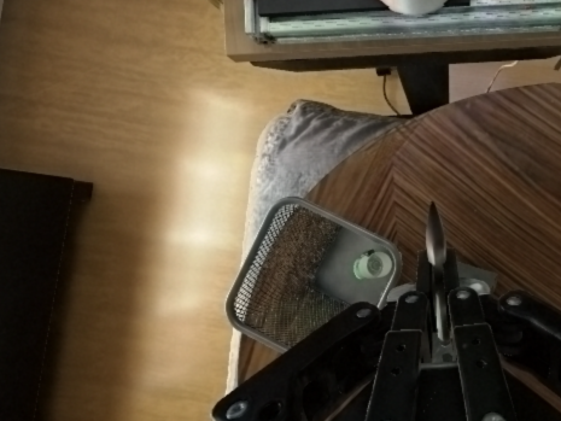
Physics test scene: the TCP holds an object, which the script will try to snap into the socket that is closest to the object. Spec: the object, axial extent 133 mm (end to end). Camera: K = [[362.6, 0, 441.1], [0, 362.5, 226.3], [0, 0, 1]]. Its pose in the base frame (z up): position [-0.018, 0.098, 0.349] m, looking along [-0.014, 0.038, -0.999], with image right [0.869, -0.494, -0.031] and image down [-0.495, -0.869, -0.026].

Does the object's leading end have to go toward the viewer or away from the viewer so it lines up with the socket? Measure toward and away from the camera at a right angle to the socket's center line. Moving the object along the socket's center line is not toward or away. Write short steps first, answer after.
Leading end at [445, 342], socket at [446, 359]
Gap along the axis ≈ 36.2 mm
Pushed straight in, it lands at [447, 362]
Its miss has a component of 4.0 px toward the viewer
Scale that way ≈ 1.34 px/mm
Offset = 4.0 / 1.34 = 3.0 mm
Answer: Away

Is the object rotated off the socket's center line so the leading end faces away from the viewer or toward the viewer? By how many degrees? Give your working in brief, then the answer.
If it were straight, the object would be seen about 23° from end-on
It's seen about 23° from end-on
Its back end leans 23 - 23 = 0°
Answer: 0°

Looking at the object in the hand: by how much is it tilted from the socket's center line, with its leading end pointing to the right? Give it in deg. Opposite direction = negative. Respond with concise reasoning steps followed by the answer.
Leading end at [445, 342]
50 mm back along its center line: [441, 306]
If it were straight, that would be at [441, 305]
The difference has a component of 0.2 px to the right
At about 1.78 px/mm, that's 0.2 / 1.78 = 0.1 mm
Its back end leans asin(0.1 / 50) = 0° that way
Answer: 0

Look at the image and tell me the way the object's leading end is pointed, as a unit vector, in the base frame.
[-0.29, -0.56, -0.78]

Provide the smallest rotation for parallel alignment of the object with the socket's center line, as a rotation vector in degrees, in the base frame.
[-1, 0, 0]

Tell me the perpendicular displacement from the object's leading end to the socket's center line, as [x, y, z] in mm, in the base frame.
[0.7, 2.2, -1.9]
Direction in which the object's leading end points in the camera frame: [0.05, 0.65, 0.76]
